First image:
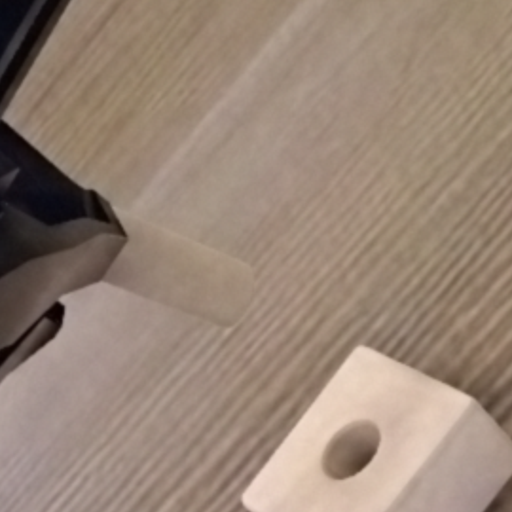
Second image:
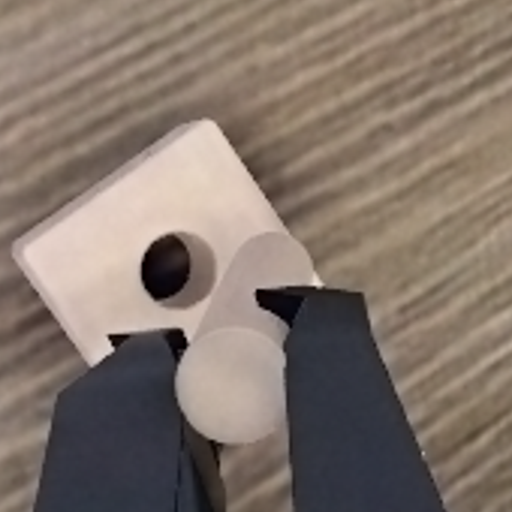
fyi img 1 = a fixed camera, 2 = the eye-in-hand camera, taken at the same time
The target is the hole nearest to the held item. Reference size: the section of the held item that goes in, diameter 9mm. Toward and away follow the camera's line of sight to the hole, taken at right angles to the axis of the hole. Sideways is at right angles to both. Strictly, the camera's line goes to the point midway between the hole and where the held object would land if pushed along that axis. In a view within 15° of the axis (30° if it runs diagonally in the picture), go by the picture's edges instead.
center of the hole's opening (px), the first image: (349, 448)
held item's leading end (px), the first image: (235, 296)
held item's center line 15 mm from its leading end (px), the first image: (138, 256)
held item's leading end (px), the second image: (272, 272)
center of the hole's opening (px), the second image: (179, 270)
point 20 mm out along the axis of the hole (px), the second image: (214, 278)
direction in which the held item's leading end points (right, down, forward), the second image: [0.02, -0.03, 1.00]
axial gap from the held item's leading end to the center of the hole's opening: 32.0 mm
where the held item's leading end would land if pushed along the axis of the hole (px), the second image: (206, 260)
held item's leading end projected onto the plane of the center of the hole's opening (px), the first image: (368, 430)
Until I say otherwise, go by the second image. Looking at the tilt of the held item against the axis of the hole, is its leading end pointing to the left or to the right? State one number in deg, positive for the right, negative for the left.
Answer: 19
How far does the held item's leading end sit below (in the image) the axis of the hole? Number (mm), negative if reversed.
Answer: -1.2
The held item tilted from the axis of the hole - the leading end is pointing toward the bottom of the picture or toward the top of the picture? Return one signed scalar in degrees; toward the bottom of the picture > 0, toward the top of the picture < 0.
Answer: -6
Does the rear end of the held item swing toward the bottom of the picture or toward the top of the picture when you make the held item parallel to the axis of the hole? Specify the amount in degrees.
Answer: up, 6 degrees
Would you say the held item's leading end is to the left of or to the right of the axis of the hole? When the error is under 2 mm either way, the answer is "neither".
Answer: right
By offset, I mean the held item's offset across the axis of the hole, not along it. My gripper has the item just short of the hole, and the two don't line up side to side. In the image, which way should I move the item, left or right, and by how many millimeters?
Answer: Left, 3.5 mm
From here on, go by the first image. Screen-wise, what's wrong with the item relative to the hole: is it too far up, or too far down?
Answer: It's too far up on the screen.
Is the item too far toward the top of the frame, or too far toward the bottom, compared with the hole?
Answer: Too far toward the top
